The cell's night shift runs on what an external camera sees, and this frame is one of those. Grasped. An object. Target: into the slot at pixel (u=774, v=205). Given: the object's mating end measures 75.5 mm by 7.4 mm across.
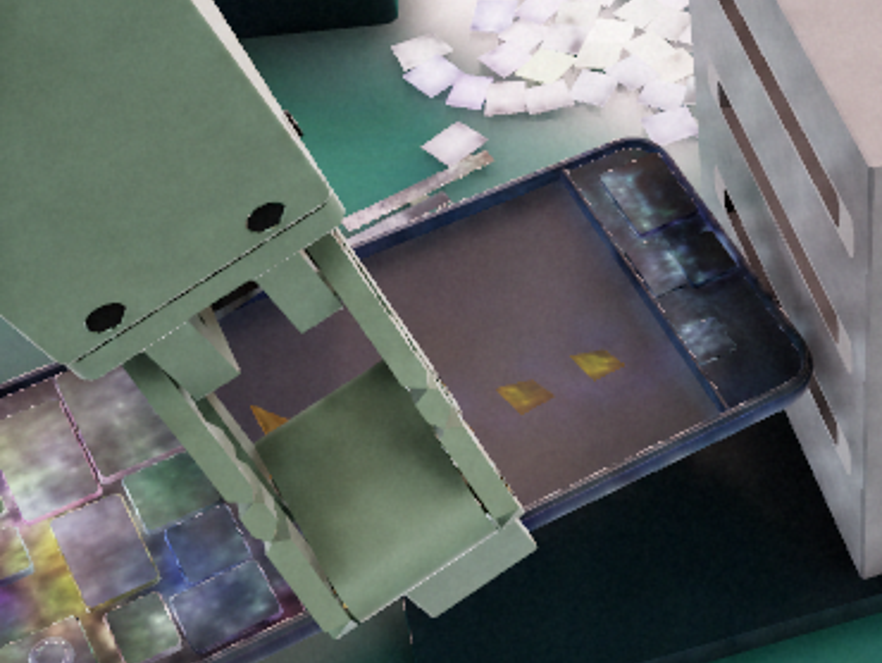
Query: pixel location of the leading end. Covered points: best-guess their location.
[735, 251]
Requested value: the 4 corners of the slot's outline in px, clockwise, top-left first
[717, 76], [838, 319], [838, 348], [718, 105]
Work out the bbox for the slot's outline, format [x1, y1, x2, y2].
[717, 76, 838, 348]
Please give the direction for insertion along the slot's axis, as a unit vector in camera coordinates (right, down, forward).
[0.95, -0.25, 0.21]
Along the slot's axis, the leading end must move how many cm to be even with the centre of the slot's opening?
0.79 cm
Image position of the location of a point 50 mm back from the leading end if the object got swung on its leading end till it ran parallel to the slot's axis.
[512, 310]
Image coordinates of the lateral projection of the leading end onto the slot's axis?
[739, 214]
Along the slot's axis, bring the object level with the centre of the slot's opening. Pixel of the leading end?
[770, 242]
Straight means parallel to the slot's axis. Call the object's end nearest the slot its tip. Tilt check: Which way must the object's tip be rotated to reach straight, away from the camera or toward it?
The tip must be rotated 12° toward the camera.
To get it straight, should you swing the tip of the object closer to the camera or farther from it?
closer
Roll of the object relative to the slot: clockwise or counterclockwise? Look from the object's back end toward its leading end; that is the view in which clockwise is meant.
clockwise
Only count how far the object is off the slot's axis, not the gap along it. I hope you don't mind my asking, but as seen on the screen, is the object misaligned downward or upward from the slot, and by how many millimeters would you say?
Downward, 7.5 mm
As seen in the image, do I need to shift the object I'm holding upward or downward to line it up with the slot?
upward
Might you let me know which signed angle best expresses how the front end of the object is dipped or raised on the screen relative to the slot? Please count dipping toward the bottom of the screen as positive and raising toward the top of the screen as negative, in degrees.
-8°
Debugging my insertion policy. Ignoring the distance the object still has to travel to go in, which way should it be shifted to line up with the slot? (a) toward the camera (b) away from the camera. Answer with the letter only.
a
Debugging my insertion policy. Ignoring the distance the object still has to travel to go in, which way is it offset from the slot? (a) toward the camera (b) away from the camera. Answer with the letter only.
b
